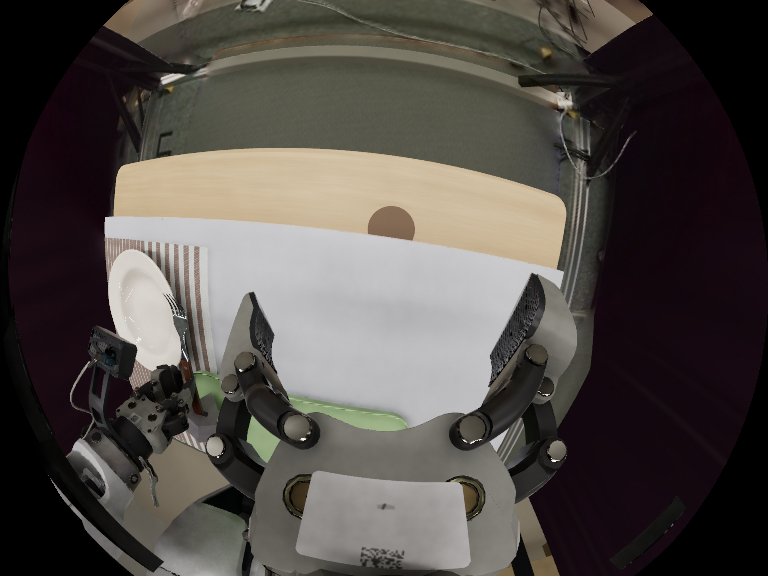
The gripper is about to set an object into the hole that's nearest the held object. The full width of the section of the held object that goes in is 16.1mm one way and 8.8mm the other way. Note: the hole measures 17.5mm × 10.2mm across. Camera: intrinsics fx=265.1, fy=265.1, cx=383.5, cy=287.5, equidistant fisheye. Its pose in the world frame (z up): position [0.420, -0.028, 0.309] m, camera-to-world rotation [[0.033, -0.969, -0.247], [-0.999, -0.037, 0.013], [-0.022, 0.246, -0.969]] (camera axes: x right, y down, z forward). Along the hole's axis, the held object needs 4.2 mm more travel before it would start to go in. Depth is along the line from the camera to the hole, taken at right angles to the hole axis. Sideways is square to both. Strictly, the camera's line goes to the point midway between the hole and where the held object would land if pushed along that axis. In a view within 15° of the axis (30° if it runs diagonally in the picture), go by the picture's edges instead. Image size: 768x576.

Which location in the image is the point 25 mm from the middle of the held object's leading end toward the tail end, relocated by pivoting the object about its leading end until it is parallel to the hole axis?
[198, 402]
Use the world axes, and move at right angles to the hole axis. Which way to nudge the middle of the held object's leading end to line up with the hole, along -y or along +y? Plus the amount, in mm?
2.3 mm -y
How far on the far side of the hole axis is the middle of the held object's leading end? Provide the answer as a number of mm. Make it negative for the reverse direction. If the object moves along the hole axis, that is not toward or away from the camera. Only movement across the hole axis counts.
-4.5
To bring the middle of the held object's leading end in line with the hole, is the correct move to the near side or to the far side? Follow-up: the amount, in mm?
4.5 mm to the far side
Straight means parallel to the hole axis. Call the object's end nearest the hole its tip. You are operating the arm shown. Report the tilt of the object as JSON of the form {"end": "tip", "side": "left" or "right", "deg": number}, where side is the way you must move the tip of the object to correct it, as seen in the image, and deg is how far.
{"end": "tip", "side": "left", "deg": 11.3}
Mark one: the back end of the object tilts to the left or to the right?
left
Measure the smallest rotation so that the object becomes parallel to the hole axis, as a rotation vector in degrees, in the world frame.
[0, 0, -14]
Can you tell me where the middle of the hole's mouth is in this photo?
[202, 413]
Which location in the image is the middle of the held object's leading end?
[199, 413]
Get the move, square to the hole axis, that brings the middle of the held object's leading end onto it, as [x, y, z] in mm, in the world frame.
[-0.9, -2.3, -7.2]
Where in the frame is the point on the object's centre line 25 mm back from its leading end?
[195, 401]
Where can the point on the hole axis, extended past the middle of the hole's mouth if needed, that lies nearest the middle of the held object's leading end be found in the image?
[202, 411]
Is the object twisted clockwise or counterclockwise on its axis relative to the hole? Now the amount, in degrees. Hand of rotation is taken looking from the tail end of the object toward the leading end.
Can't tell exactly from this view: somewhere between 11.0° clockwise and 20.0° counterclockwise. A closer look or another angle would help.
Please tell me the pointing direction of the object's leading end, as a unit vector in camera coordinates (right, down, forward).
[-0.14, 0.96, 0.24]
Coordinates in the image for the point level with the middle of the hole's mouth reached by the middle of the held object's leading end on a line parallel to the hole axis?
[199, 415]
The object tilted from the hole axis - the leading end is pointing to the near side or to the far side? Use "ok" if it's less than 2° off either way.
near side
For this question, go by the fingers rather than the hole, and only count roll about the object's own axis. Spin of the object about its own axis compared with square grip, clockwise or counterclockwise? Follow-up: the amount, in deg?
Unclear from this view: somewhere between 9.0° clockwise and 22.0° counterclockwise. A closer look or another angle would help.
